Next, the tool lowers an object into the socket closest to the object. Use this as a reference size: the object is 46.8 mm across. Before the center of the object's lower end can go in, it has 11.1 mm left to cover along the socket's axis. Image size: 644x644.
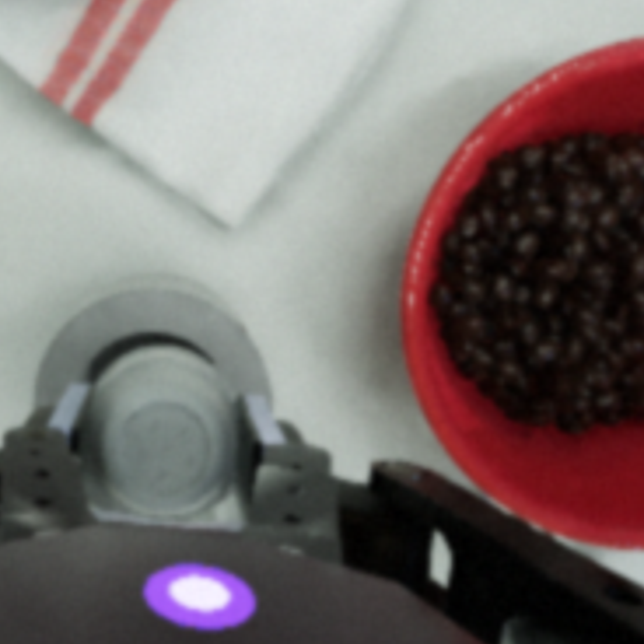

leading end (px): (161, 421)
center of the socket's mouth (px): (151, 408)
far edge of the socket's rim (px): (146, 481)
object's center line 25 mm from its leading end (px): (162, 428)
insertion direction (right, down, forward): [0.05, -0.11, 0.99]
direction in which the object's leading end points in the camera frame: [0.03, 0.12, 0.99]
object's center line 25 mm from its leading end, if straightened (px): (160, 449)
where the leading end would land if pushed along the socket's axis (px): (162, 410)
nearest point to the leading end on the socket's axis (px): (150, 418)
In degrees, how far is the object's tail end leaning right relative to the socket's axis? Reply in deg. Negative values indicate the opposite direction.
0.2
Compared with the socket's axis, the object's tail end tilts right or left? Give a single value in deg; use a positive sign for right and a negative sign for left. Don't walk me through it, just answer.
0.2
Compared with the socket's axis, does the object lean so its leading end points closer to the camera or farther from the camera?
farther
